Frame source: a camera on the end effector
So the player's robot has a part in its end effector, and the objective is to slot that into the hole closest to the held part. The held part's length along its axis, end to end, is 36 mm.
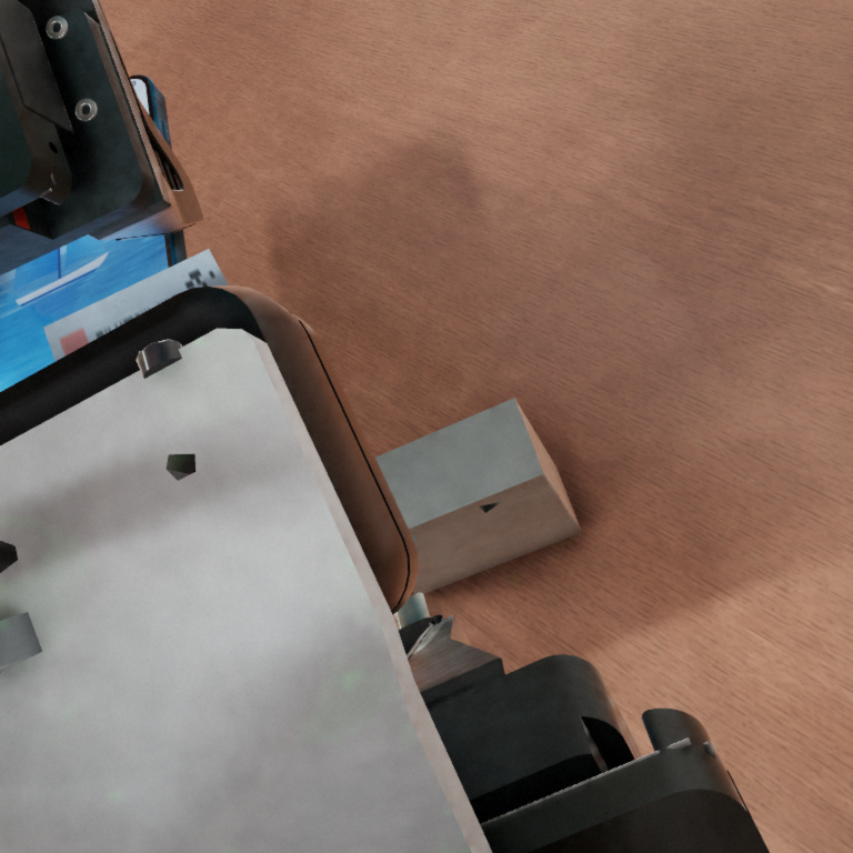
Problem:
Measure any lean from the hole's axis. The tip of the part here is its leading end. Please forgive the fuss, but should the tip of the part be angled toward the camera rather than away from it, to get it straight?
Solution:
Yes
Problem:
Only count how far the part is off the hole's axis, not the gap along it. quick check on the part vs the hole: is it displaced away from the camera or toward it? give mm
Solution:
toward the camera, 2.3 mm
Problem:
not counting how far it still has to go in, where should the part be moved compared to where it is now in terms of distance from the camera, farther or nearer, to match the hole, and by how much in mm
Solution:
farther, 2.3 mm
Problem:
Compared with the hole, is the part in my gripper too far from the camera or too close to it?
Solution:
It's too close to the camera.
